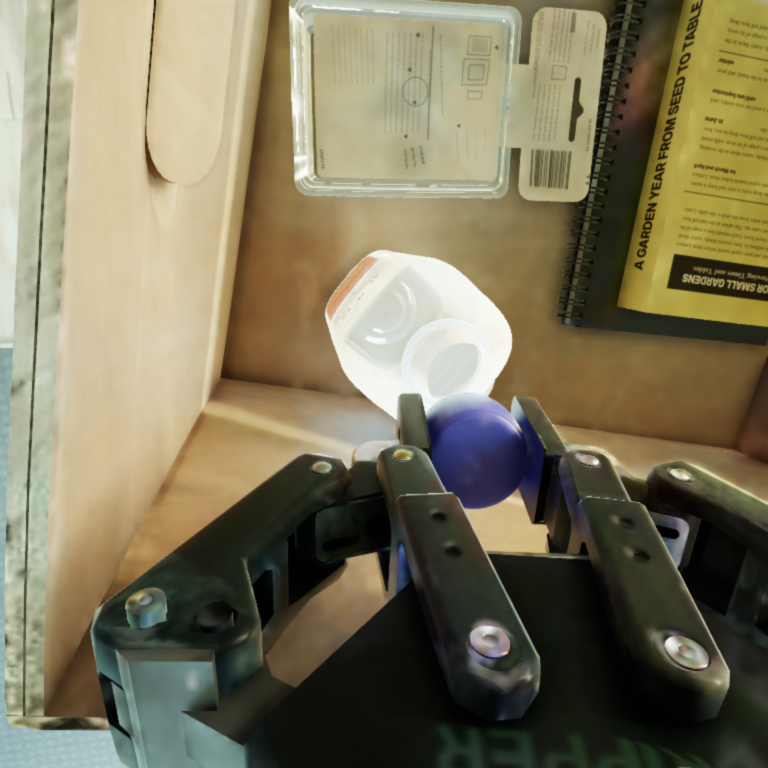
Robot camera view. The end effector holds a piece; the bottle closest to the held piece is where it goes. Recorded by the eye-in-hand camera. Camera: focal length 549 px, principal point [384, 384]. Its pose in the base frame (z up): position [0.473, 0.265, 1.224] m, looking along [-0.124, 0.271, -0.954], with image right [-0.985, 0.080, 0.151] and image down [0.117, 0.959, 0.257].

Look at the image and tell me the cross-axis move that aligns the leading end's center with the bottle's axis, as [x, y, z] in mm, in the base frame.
[-4.1, -14.7, 0.0]
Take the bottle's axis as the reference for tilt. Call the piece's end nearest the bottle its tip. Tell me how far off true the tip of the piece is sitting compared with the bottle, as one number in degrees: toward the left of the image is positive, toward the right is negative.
-9°
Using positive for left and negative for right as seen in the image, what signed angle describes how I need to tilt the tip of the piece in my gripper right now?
9°
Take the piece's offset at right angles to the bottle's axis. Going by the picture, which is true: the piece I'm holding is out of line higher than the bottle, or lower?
lower
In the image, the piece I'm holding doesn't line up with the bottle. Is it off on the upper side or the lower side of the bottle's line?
lower
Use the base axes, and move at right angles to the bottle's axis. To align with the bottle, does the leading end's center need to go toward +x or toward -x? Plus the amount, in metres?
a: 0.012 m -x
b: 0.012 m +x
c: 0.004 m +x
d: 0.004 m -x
d
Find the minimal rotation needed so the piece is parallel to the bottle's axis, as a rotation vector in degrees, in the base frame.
[-3, -8, 0]
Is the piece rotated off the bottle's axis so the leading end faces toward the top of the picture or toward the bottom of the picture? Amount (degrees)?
Down, 3°
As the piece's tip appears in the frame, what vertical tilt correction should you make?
Tip tilted up
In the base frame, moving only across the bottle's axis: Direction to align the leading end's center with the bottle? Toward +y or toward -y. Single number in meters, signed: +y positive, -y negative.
-0.015
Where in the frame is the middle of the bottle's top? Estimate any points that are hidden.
[461, 377]
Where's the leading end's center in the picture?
[464, 437]
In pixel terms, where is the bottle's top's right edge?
[495, 376]
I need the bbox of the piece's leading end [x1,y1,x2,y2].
[417, 390, 512, 481]
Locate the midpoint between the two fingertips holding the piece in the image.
[464, 422]
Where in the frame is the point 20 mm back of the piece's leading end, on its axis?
[475, 460]
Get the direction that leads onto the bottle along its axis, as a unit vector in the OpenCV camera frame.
[-0.15, -0.26, 0.95]
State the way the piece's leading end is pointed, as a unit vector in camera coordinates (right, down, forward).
[0.00, -0.22, 0.98]
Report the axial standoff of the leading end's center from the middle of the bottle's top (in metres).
0.015 m
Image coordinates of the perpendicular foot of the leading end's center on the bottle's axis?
[475, 389]
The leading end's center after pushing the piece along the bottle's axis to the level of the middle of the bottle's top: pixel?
[451, 421]
